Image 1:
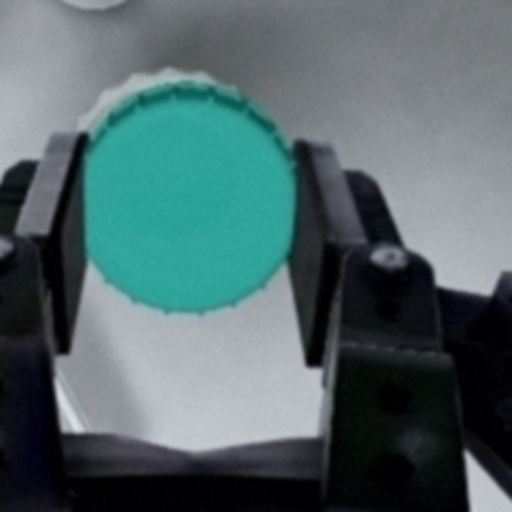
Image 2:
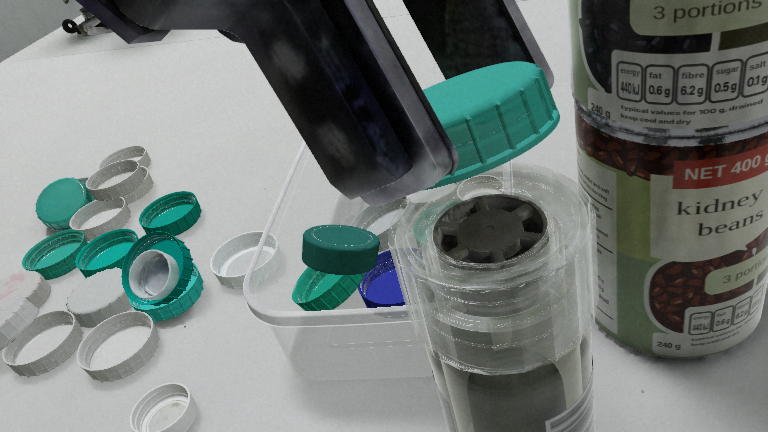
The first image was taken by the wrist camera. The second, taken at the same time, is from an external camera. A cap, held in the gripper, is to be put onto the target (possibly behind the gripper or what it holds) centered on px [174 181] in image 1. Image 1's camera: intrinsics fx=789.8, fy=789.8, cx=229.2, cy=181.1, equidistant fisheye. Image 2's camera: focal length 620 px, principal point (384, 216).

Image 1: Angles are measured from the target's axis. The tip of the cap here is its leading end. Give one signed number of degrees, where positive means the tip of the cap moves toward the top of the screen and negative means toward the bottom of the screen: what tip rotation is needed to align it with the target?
-16.5

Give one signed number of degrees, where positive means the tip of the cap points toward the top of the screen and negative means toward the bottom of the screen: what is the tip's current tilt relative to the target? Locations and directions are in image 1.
16.5

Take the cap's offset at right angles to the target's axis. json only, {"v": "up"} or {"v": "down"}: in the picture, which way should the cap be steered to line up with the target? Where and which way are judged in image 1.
{"v": "up"}

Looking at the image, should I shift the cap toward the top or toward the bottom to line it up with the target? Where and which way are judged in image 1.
Shift it toward the top of the image.

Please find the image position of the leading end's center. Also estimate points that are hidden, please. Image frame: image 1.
(187, 193)

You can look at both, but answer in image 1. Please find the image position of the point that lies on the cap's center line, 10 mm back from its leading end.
(187, 210)

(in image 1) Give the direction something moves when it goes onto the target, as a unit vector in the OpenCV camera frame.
[-0.17, 0.01, 0.99]

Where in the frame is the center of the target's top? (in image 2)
(487, 217)

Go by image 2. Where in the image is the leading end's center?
(464, 147)

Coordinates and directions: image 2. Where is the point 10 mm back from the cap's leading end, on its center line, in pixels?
(448, 103)

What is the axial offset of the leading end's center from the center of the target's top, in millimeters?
19

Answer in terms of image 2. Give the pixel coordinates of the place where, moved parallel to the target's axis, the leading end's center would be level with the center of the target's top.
(476, 217)

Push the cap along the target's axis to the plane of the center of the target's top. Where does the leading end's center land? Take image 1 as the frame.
(177, 192)
